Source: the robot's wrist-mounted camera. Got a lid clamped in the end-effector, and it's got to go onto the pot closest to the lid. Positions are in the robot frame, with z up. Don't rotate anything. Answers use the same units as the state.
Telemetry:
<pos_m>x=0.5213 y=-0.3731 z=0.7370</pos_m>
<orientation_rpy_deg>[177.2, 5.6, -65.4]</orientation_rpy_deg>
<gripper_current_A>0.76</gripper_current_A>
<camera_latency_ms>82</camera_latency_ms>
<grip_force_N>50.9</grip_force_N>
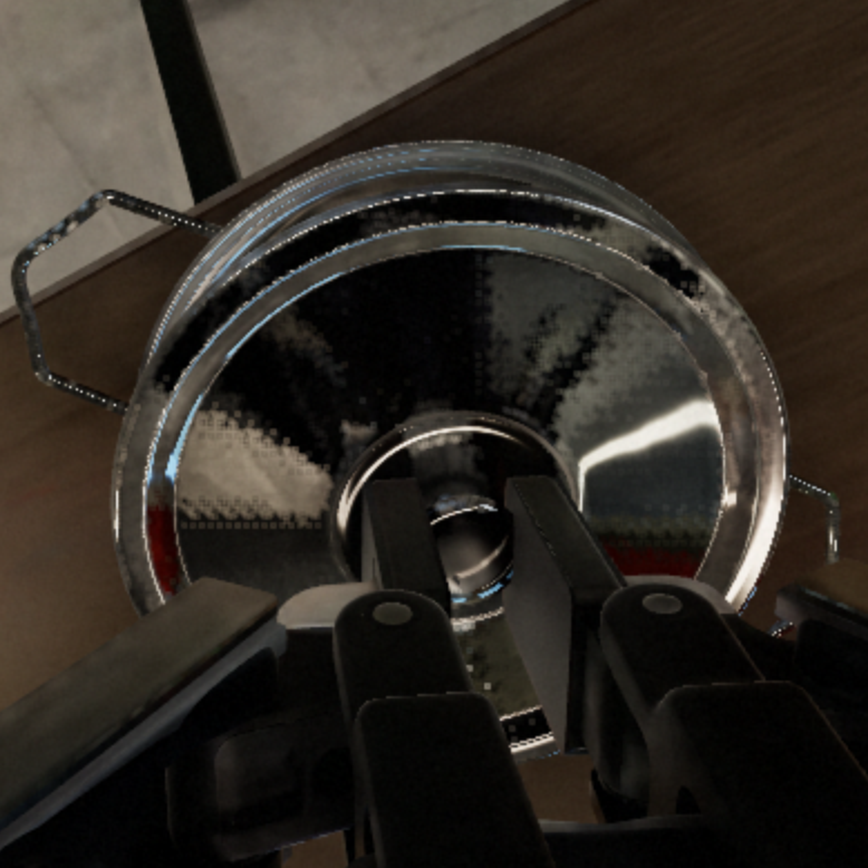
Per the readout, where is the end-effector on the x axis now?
0.5213 m
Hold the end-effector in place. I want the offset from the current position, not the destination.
x=0.0000 y=0.0000 z=0.0000
